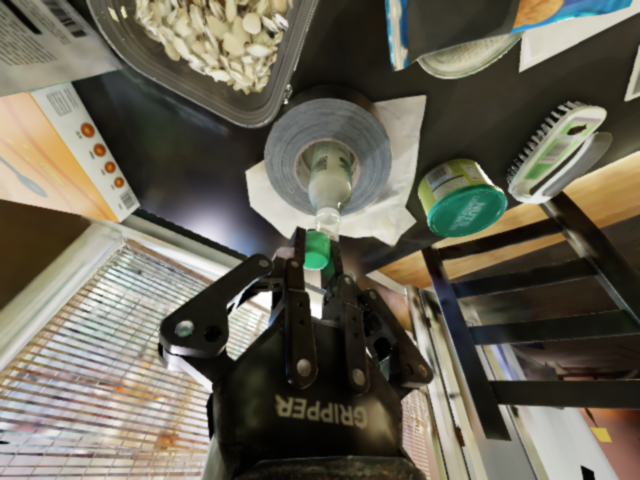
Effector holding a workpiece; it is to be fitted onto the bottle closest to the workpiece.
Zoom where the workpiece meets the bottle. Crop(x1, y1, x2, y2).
crop(260, 190, 360, 290)
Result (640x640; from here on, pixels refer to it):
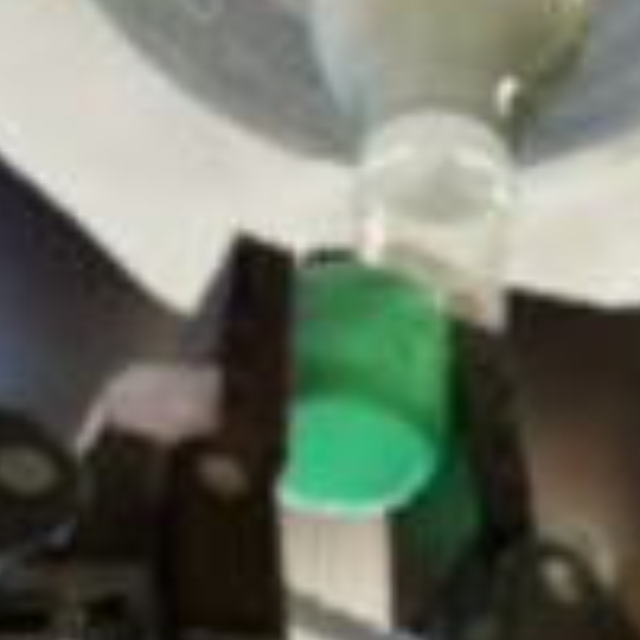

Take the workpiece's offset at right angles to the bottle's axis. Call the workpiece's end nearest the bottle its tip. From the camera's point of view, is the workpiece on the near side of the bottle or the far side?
The near side.

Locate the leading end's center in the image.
(350, 324)

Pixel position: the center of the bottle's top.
(426, 324)

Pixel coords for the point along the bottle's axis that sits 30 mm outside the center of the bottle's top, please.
(414, 517)

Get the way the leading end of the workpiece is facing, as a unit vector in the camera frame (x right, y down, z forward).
[0.07, -0.77, 0.64]

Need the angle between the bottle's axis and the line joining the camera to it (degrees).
50 degrees

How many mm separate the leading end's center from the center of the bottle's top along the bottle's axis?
5 mm

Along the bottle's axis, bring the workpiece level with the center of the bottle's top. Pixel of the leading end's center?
(353, 298)

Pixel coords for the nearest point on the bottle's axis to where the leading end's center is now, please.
(424, 350)
